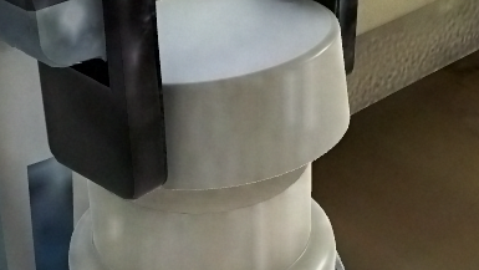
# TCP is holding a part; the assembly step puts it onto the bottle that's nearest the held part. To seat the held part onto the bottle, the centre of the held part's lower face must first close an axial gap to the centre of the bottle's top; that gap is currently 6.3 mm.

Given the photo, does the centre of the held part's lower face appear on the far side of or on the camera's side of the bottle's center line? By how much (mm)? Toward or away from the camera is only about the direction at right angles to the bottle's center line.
Camera's side, 4.0 mm

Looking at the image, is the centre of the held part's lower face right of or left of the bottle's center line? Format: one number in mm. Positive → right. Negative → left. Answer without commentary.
4.1

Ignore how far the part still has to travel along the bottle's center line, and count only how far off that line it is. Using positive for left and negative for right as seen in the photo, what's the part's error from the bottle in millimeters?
-4.1 mm

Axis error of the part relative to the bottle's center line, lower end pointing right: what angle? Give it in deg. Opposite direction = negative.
7.1

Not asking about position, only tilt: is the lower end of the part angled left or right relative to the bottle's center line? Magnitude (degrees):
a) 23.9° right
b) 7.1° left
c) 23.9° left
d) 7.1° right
d

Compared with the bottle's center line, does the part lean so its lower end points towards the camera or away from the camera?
Towards

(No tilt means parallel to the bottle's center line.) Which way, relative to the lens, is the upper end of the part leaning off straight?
Away from the lens
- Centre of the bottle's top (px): [199, 146]
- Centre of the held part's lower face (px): [222, 128]
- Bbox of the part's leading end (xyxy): [91, 77, 349, 191]
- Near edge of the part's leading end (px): [223, 190]
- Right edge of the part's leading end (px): [349, 111]
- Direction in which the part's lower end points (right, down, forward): [0.07, 0.90, 0.43]
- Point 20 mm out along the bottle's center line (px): [196, 51]
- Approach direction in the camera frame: [-0.07, 0.85, 0.52]
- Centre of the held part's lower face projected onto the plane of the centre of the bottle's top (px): [222, 157]
